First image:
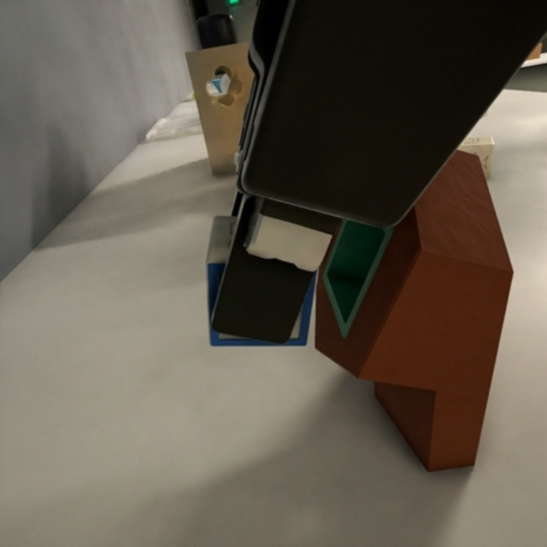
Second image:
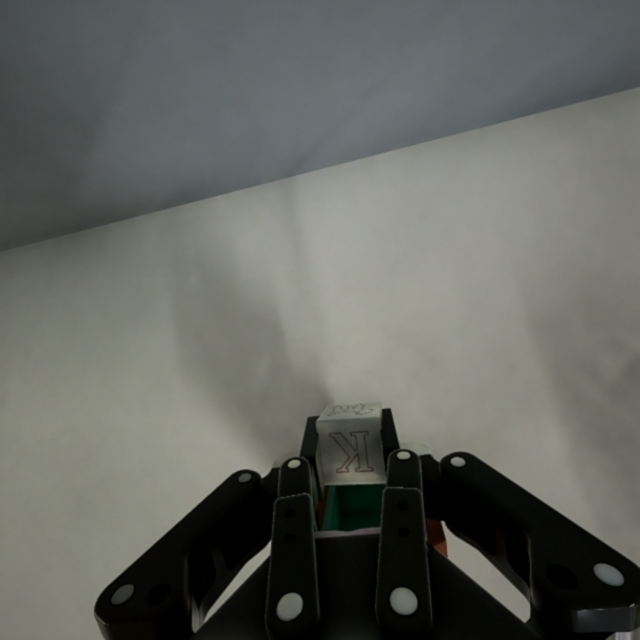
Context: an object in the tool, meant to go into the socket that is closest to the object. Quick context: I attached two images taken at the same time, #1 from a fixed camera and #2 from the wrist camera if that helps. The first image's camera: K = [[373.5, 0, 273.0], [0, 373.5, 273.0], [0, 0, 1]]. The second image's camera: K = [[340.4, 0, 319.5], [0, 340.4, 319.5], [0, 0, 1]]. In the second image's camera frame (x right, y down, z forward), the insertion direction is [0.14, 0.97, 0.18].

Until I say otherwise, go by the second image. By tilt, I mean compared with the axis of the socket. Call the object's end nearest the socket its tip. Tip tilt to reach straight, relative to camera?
12° away from the camera.
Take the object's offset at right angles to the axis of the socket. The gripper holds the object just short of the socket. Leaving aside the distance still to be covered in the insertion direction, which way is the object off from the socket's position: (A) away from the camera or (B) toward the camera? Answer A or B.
A
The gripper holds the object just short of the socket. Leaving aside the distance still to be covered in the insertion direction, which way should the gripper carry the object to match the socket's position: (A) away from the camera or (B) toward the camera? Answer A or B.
B
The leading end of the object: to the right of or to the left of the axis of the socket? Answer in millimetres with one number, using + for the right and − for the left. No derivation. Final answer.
-0.6
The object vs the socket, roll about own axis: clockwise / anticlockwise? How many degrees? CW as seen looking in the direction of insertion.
Clockwise, 3°
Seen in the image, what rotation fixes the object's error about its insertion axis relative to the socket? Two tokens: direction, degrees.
anticlockwise 3
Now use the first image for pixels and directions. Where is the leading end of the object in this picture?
(306, 279)
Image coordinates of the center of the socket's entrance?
(351, 257)
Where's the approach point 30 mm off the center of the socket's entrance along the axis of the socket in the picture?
(259, 237)
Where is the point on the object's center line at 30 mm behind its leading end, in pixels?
(211, 278)
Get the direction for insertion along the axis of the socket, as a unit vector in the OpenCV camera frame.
[0.96, 0.20, 0.18]
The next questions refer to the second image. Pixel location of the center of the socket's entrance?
(364, 506)
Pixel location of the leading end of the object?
(358, 470)
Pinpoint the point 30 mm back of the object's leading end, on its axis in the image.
(350, 410)
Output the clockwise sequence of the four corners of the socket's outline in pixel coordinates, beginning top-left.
(335, 485), (395, 483), (400, 532), (328, 532)
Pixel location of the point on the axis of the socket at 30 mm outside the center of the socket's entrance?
(356, 449)
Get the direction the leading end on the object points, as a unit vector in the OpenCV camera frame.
[0.13, 0.99, -0.02]
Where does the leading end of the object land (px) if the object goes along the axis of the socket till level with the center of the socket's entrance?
(361, 491)
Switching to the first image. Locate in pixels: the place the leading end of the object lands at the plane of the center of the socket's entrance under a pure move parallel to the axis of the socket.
(341, 286)
